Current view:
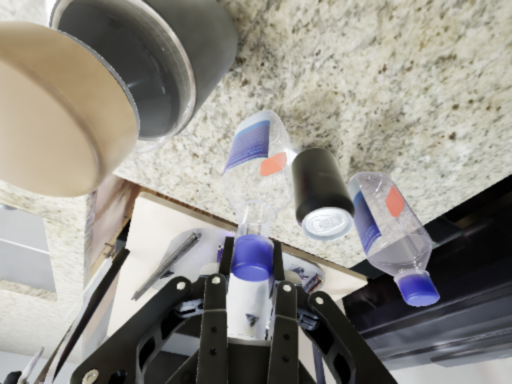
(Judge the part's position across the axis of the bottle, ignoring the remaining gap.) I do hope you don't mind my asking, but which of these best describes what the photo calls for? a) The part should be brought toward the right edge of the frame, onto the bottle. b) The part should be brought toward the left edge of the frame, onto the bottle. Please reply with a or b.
b
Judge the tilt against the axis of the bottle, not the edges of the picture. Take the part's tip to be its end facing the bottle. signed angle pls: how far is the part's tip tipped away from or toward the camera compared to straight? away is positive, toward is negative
-5°
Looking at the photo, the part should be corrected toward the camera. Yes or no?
Yes
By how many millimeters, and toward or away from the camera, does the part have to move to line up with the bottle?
7.1 mm toward the camera.
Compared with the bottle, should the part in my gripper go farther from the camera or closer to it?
It should go closer to the camera.
